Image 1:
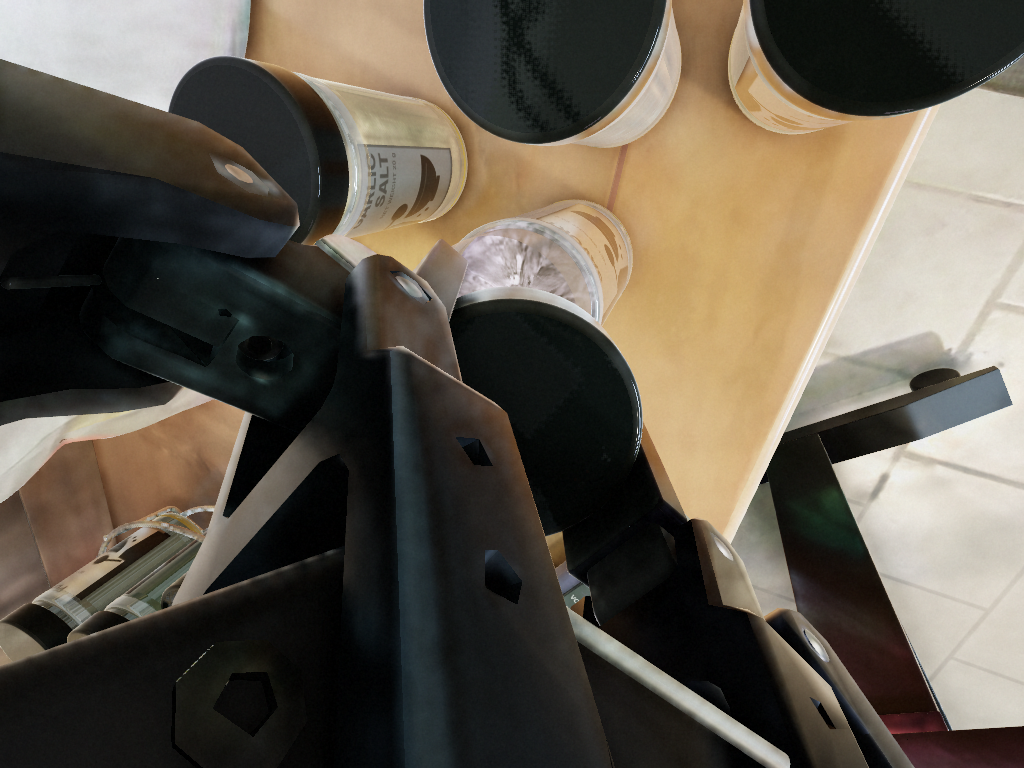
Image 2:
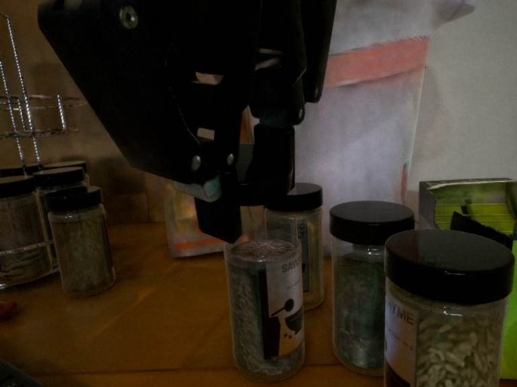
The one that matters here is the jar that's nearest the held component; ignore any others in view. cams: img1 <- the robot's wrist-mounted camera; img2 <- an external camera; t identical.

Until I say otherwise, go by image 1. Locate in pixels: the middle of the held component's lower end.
(510, 405)
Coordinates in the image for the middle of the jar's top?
(513, 309)
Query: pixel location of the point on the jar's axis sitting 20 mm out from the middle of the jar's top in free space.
(484, 332)
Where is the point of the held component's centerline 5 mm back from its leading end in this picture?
(510, 415)
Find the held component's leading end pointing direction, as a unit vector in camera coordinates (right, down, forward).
[-0.01, -0.35, 0.94]
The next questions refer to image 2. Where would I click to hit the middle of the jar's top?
(262, 242)
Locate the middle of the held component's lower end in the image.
(246, 182)
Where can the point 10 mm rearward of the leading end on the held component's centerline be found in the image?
(246, 164)
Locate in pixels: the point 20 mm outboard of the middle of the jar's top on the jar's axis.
(260, 208)
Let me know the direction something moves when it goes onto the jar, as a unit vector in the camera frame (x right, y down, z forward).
[0.06, 0.97, 0.22]
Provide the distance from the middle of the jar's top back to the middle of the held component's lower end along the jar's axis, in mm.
37.7 mm
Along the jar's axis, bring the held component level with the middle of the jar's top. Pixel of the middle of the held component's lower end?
(251, 252)
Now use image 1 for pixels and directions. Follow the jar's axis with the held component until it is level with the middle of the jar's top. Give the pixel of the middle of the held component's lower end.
(558, 343)
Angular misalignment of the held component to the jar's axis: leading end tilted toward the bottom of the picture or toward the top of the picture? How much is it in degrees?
down, 3°
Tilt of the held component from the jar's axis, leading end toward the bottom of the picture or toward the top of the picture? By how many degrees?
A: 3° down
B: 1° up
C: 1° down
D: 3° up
A
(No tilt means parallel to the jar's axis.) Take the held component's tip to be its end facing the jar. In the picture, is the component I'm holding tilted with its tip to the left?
Yes
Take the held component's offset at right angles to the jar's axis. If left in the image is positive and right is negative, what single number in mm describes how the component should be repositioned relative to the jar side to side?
+12.0 mm
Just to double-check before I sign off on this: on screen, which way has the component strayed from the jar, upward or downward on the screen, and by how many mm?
Downward, 7.7 mm
